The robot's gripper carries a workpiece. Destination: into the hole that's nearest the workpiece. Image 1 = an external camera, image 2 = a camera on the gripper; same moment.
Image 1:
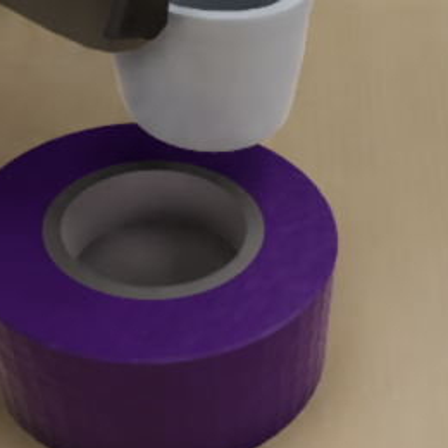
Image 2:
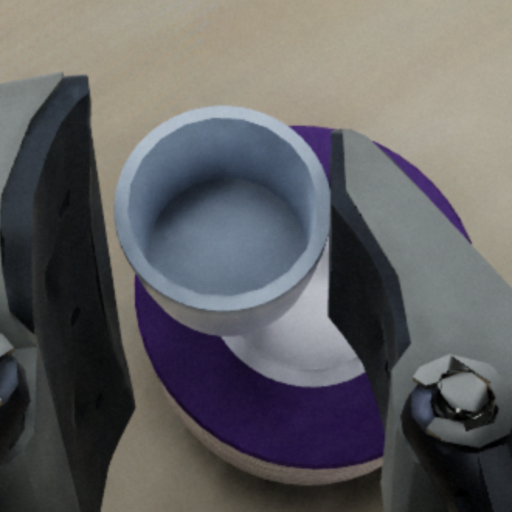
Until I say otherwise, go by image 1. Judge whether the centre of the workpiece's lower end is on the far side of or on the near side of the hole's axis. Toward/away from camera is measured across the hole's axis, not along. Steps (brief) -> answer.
Image 1: leading end at (207, 107), hole at (156, 224)
Image 2: leading end at (226, 256), hole at (305, 281)
Let g be the gap along the axis, d the offset away from image 1's camera, and s the offset to the right in image 1
s ≈ 8.7 mm
In image 1 it looks 17.8 mm out along the axis: 0.77 g + 0.64 d - 0.02 s = 17.8
In image 2 it looks 1.1 mm out along the axis: 0.28 g - 0.81 d + 0.52 s = 1.1
Solving: g = 15.4 mm, d = 9.6 mm
So: Far side
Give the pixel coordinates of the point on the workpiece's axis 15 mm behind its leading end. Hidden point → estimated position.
(208, 17)
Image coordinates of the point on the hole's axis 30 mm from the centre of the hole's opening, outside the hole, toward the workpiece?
(143, 52)
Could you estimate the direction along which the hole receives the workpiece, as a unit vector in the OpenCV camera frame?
[-0.15, 0.68, 0.72]
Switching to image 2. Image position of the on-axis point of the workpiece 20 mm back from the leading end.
(222, 209)
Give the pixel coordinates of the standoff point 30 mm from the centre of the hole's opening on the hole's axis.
(316, 222)
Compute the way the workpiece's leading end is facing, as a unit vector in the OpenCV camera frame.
[0.09, 0.50, 0.86]
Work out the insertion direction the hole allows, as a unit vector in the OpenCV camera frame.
[0.08, 0.48, 0.87]
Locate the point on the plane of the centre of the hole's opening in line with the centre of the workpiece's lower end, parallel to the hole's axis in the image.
(228, 284)
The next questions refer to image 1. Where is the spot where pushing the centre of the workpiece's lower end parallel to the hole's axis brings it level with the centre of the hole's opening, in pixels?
(209, 187)
